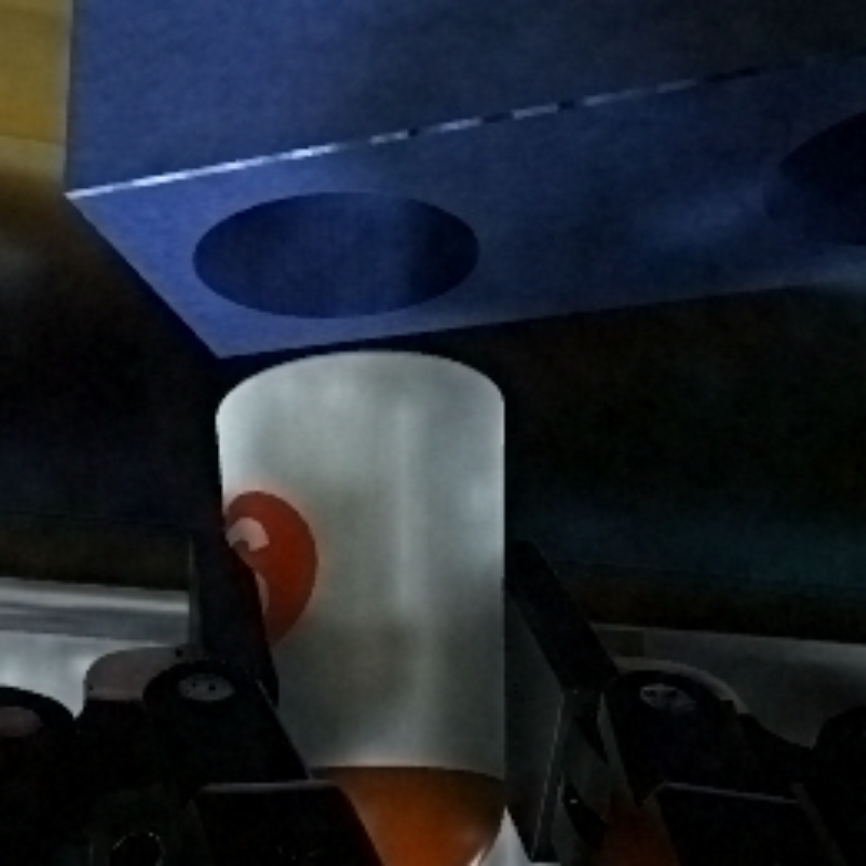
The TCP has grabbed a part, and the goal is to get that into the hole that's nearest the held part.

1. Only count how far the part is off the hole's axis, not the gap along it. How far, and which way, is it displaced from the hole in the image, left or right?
2.9 mm right
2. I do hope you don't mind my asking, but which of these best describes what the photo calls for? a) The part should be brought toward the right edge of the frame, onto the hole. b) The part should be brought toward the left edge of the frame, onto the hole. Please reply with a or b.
b
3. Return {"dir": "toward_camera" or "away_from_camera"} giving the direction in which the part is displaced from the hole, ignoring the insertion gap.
{"dir": "toward_camera"}
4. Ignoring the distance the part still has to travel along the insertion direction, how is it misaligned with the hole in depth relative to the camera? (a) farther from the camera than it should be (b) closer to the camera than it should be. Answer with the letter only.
b
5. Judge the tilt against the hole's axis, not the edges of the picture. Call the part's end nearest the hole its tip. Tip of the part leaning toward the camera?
No
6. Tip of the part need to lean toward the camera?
Yes
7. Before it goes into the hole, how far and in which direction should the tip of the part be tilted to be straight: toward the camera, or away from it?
4.3° toward the camera
